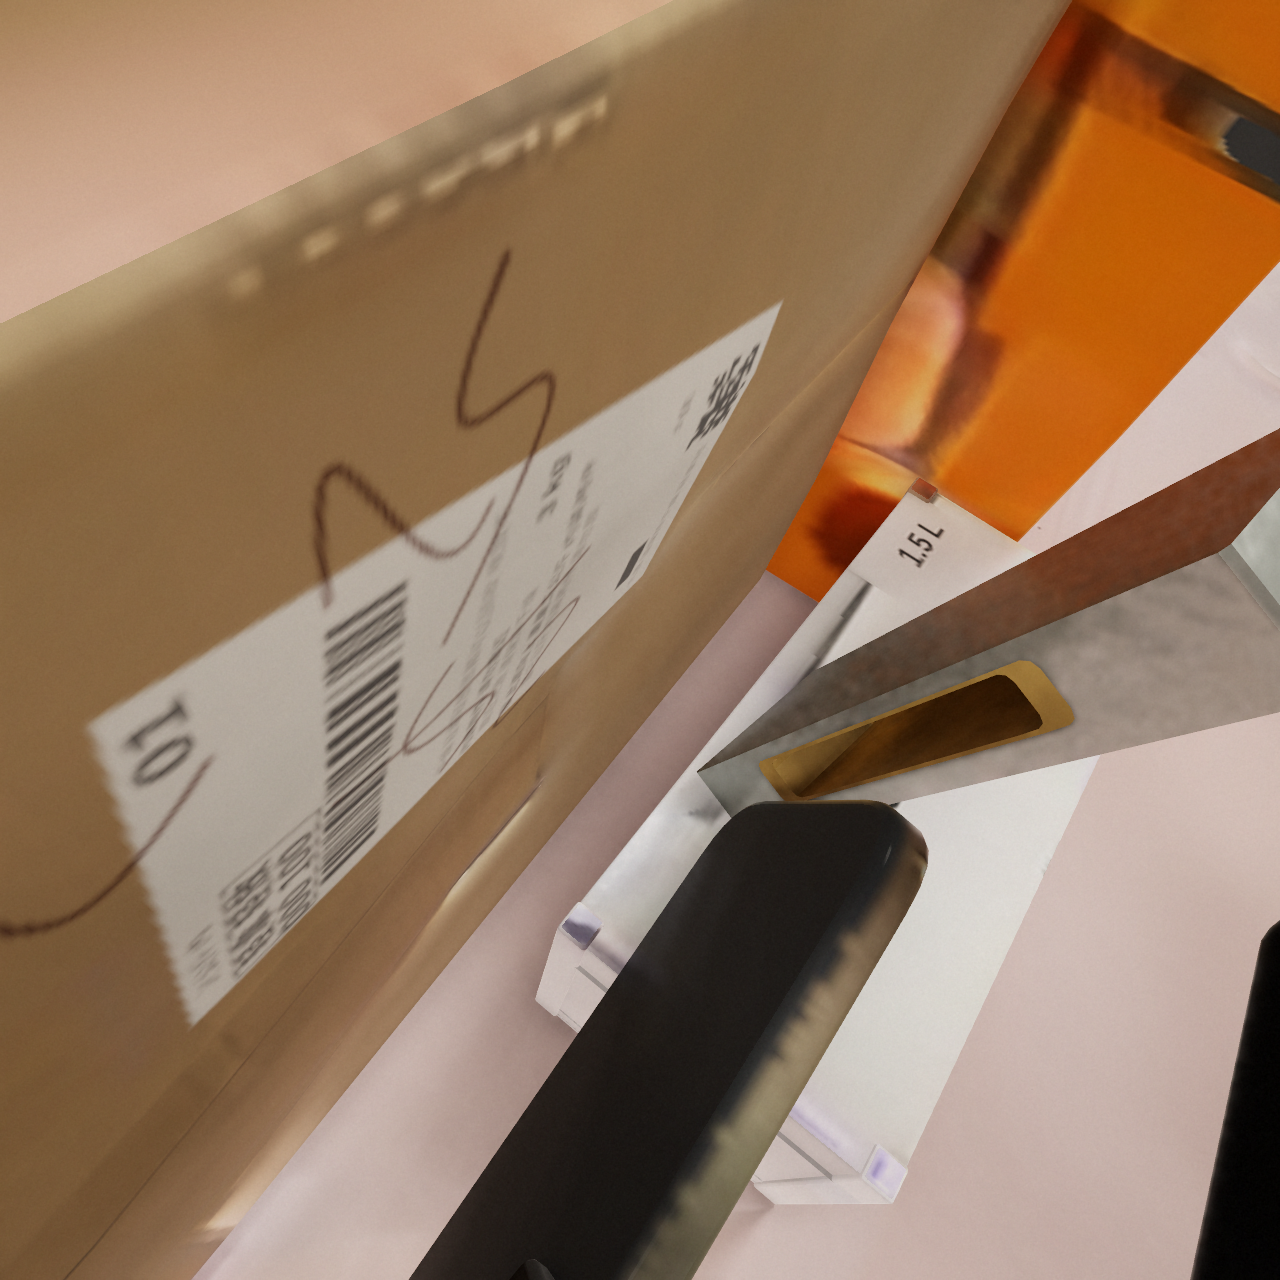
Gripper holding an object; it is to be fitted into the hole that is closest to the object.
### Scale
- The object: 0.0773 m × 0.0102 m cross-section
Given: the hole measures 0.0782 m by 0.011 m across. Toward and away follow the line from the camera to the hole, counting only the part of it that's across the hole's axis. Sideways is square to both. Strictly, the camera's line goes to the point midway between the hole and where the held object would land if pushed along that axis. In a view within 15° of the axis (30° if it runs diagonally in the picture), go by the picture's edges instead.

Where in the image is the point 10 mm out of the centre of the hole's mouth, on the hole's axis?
x=851, y=777

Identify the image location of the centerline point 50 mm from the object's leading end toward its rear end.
x=688, y=1026

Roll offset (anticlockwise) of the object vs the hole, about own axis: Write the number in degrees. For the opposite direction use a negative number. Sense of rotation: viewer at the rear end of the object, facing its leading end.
-2

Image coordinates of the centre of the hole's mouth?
x=881, y=747

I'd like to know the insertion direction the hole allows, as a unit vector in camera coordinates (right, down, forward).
[0.71, -0.52, 0.46]

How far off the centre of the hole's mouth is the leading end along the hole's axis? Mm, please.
10.7 mm

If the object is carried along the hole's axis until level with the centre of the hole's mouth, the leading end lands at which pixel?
x=858, y=780

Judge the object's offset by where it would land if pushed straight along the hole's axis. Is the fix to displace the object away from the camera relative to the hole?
No

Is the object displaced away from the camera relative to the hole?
Yes

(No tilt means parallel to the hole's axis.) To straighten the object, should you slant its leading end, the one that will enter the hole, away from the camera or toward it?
away

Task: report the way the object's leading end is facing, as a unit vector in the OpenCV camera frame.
[0.59, -0.75, 0.31]

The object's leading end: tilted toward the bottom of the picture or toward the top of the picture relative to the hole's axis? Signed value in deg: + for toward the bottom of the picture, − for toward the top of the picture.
-11

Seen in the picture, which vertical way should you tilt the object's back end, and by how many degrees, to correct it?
Up, 11°

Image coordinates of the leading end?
x=827, y=811

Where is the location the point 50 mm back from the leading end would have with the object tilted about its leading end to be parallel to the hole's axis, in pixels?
x=654, y=982
